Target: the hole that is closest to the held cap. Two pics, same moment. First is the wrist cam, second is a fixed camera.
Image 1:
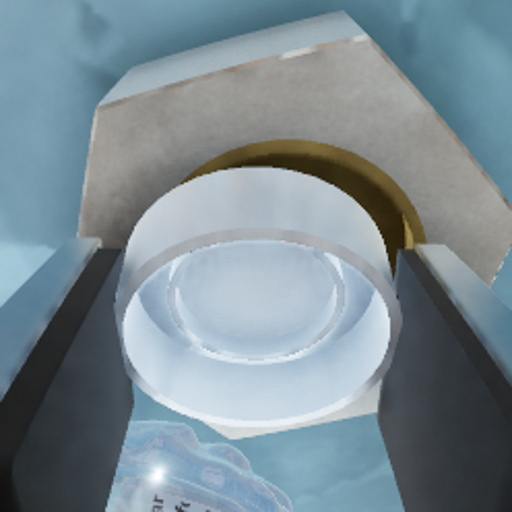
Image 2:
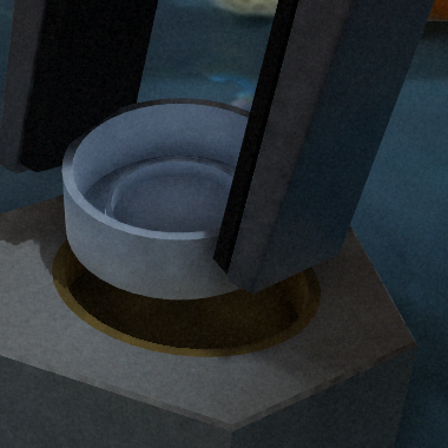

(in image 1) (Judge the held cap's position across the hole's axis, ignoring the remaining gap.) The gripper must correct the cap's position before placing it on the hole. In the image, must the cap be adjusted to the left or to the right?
To the right
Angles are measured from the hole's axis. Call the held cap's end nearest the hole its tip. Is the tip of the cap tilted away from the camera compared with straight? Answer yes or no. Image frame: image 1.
no
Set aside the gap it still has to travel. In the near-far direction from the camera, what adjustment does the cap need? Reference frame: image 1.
Move it farther from the camera.
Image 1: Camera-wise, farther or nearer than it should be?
Nearer
